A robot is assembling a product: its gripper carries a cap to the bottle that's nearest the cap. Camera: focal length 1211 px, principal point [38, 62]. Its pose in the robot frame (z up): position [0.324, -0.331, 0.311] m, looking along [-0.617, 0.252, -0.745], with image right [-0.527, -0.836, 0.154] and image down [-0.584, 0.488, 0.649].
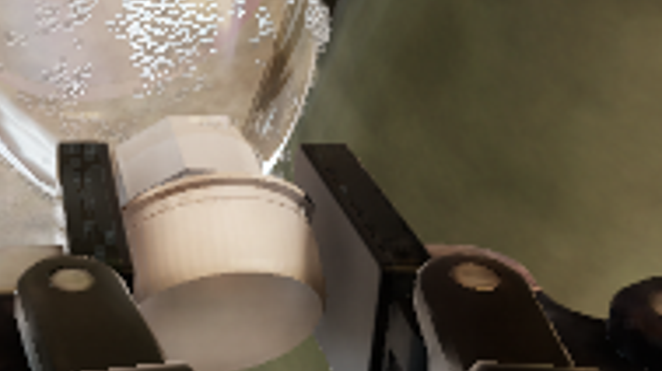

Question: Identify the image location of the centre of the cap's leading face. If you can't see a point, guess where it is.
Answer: [204, 236]
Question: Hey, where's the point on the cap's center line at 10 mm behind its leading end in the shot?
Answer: [218, 300]
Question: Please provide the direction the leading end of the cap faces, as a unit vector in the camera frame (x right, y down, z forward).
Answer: [-0.09, -0.74, 0.66]
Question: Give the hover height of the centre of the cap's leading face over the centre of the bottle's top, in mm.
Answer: 11.2 mm
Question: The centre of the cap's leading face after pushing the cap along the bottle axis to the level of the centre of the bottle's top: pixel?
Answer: [184, 177]
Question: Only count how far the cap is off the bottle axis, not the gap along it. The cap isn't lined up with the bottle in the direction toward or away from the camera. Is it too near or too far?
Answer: Too near
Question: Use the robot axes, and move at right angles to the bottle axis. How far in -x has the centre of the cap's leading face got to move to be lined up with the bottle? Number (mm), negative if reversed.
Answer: 10.1
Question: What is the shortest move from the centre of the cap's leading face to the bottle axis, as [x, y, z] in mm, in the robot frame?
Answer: [-10.1, 3.8, 0.0]
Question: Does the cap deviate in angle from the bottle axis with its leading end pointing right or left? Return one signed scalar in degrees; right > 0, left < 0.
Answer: 5
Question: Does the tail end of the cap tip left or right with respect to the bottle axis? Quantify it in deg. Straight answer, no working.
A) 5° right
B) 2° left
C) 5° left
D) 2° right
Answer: C
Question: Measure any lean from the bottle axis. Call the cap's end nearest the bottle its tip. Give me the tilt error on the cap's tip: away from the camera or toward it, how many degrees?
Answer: Toward the camera, 6°
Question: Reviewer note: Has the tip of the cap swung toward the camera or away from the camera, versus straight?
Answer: The tip has swung 6° toward the camera.
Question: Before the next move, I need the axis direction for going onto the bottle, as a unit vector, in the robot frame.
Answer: [0.00, 0.00, -1.00]
